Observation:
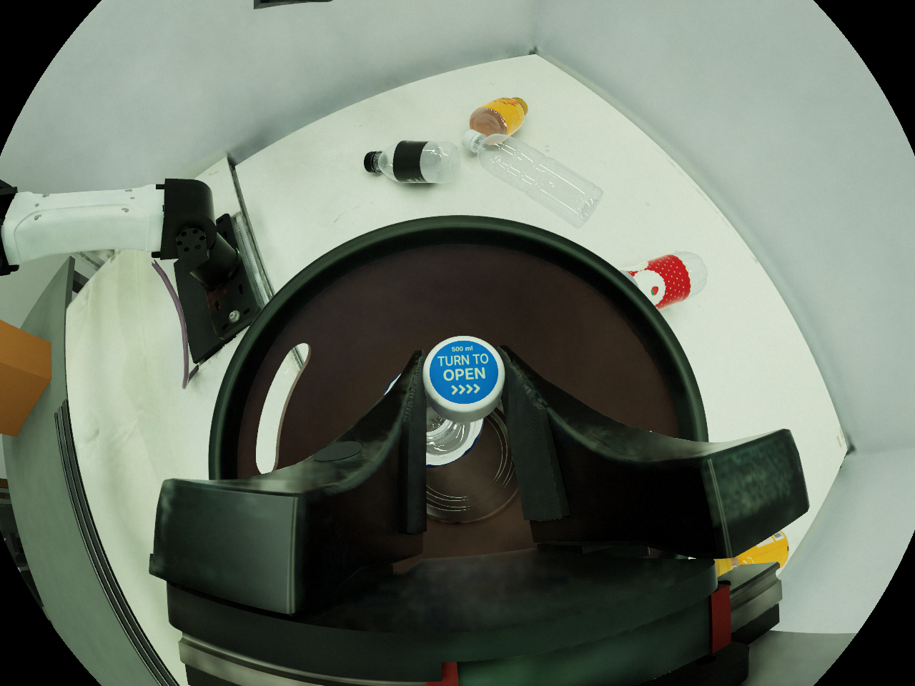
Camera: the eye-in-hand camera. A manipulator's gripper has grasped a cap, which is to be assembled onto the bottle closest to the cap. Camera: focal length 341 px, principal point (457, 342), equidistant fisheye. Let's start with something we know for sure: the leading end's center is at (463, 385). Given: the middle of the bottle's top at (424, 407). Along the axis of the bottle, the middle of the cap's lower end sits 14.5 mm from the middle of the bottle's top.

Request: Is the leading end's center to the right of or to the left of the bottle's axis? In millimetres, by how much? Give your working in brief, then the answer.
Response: Leading end at (463, 385), bottle at (424, 407)
Gap along the axis ≈ 14.5 mm
Pushed straight on, it lands at (462, 390)
Its miss has a component of 38.5 px right
Scale that way ≈ 2.28 px/mm
Offset = 38.5 / 2.28 = 16.9 mm
So: 16.9 mm right

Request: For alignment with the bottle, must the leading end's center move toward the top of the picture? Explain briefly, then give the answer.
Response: Leading end at (463, 385), bottle at (424, 407)
Gap along the axis ≈ 14.5 mm
Pushed straight on, it lands at (462, 390)
Its miss has a component of 17.2 px toward the top of the picture
Scale that way ≈ 2.25 px/mm
Offset = 17.2 / 2.25 = 7.6 mm
So: no

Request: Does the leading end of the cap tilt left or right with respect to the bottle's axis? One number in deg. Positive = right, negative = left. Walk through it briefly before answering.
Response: Leading end at (463, 385)
10 mm back along its center line: (463, 376)
If it were straight, that would be at (464, 380)
The difference has a component of 0.5 px left
At about 2.7 px/mm, that's 0.5 / 2.7 = 0.2 mm
Its upper end leans asin(0.2 / 10) = 1° that way, so its leading end points right
So: 1

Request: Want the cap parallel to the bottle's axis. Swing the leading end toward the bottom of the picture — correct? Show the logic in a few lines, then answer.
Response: Leading end at (463, 385)
10 mm back along its center line: (463, 376)
If it were straight, that would be at (464, 380)
The difference has a component of 4.9 px toward the top of the picture
At about 2.64 px/mm, that's 4.9 / 2.64 = 1.9 mm
Its upper end leans asin(1.9 / 10) = 11° that way, so its leading end points toward the bottom of the picture
So: no
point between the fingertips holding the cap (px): (460, 345)
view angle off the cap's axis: 20°
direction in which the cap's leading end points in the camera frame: [0.01, 0.46, 0.89]
